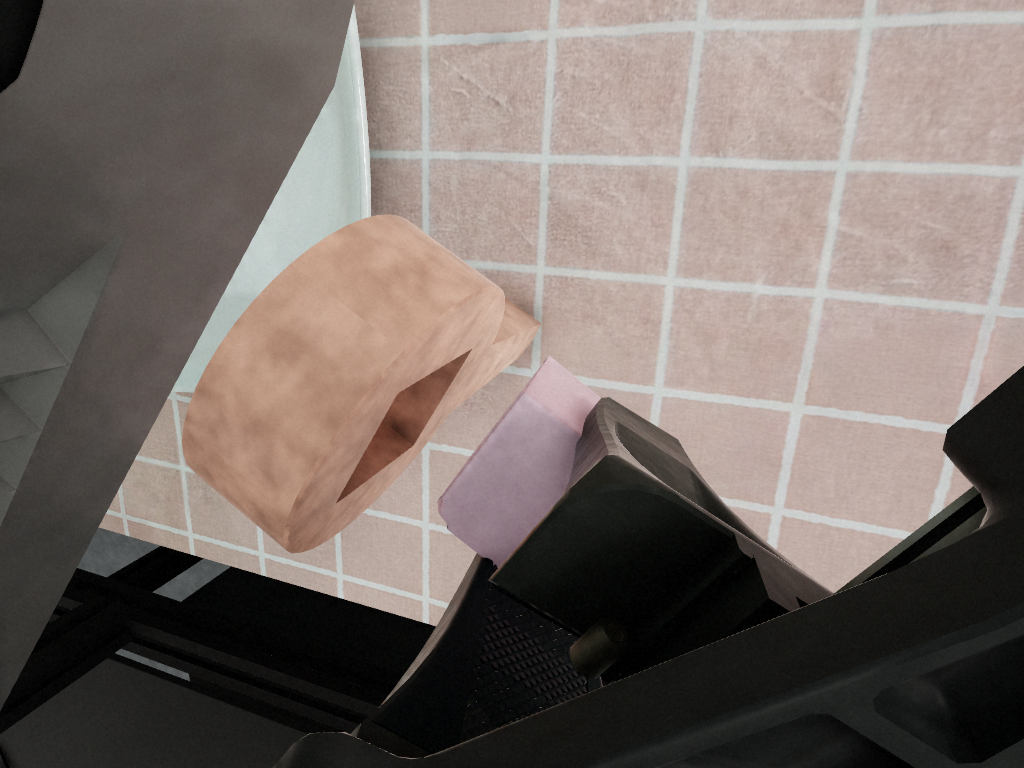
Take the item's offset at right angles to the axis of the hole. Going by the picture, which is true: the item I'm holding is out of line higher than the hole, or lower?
higher

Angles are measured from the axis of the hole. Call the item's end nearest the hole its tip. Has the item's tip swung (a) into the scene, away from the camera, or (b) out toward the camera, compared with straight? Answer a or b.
b

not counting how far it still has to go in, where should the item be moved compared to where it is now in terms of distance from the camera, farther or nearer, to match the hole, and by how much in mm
farther, 17 mm

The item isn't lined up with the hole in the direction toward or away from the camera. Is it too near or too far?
Too near
